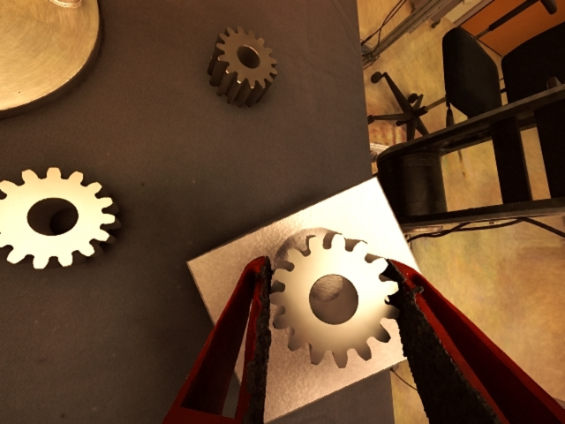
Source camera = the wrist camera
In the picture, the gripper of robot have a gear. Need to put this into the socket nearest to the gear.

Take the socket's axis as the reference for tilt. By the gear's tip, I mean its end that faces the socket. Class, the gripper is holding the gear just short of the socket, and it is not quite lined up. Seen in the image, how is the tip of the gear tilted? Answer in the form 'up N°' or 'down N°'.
down 4°

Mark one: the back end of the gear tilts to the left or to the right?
left

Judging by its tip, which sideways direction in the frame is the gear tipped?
Right

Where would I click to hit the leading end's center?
x=324, y=283

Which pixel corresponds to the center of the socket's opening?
x=316, y=271

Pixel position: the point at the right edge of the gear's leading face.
x=375, y=283

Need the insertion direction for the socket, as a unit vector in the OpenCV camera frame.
[0.01, 0.02, 1.00]

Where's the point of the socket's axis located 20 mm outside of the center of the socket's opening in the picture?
x=323, y=282

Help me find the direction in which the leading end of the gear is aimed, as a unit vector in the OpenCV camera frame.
[0.05, 0.09, 0.99]

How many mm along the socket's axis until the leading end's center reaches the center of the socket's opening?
Hard to tell when looking along the axis: about 13 to 27 mm. A side view would help.

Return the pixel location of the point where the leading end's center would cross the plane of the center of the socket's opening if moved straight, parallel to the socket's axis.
x=317, y=271
